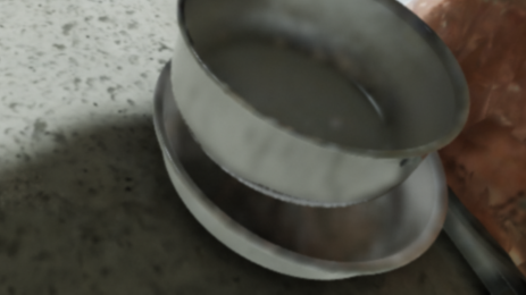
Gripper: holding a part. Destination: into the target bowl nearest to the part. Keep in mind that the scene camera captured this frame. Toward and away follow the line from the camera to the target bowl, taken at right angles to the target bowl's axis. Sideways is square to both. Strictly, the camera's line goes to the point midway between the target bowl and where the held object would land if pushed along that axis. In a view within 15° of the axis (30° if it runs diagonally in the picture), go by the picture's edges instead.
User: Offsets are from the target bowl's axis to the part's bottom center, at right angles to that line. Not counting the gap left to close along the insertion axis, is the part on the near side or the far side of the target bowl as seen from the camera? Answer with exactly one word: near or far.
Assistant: near
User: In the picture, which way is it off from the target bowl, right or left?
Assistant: left
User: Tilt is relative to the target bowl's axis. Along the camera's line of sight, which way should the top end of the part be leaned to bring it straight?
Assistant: Away from the camera
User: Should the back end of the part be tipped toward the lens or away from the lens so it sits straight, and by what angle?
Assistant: Away from the lens, 2°
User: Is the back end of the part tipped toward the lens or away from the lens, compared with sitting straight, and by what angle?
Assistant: Toward the lens, 2°
